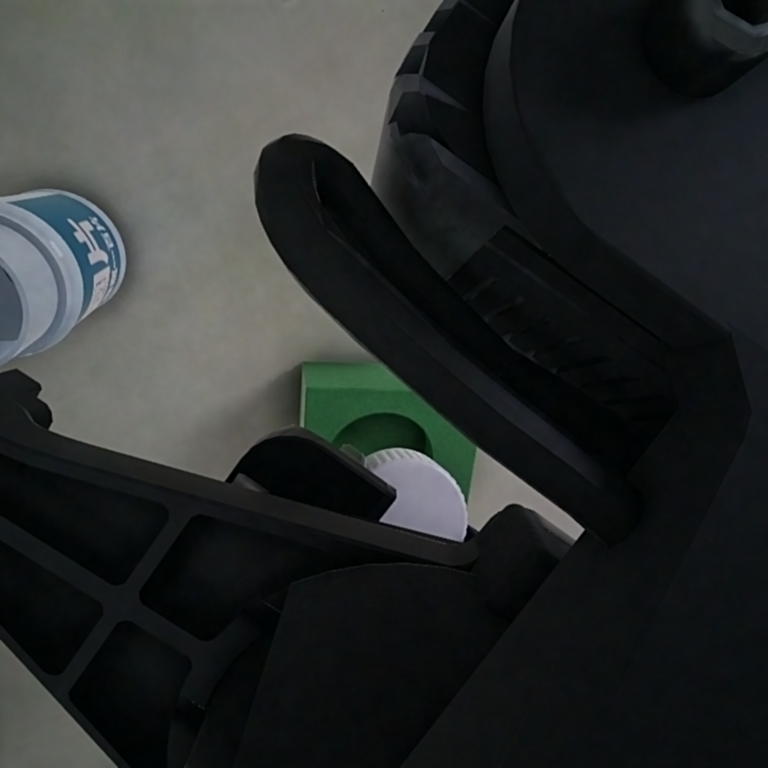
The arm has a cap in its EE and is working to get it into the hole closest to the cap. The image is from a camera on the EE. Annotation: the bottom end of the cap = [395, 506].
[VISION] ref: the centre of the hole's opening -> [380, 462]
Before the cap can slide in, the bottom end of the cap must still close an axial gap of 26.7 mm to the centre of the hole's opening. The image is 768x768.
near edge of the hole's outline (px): [364, 415]
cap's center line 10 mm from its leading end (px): [400, 514]
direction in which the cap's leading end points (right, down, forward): [-0.14, -0.03, 0.99]
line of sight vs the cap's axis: 16.6°
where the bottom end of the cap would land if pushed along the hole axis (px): [380, 463]
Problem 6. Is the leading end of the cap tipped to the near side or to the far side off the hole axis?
far side
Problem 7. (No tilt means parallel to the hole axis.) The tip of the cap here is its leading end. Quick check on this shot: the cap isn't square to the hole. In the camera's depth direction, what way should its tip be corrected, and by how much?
Toward the camera, 19.5°
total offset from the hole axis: 0.4 mm
